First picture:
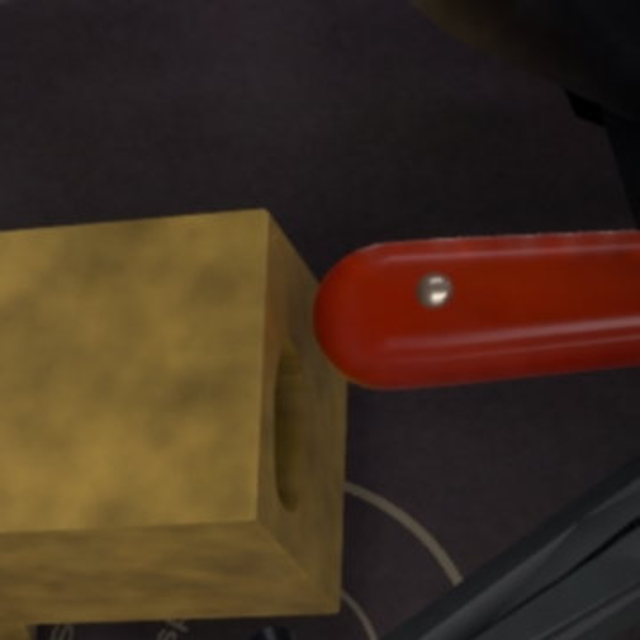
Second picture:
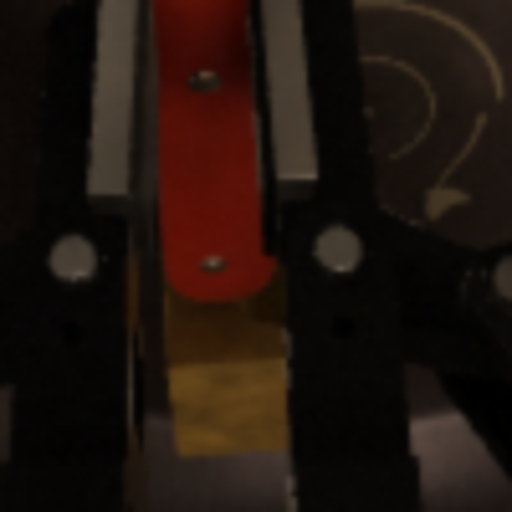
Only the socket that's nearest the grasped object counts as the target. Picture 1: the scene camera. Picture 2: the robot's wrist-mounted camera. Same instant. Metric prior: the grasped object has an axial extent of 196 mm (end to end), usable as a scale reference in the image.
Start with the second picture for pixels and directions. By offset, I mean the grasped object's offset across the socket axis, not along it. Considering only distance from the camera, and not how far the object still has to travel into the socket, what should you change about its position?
Move it farther from the camera

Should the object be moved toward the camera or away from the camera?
away from the camera

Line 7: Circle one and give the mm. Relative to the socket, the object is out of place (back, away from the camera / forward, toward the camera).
Forward, toward the camera, 1.1 mm

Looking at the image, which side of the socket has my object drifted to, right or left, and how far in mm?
Left, 14.3 mm

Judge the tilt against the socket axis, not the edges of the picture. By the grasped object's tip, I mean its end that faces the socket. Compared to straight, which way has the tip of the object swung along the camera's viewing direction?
Toward the camera
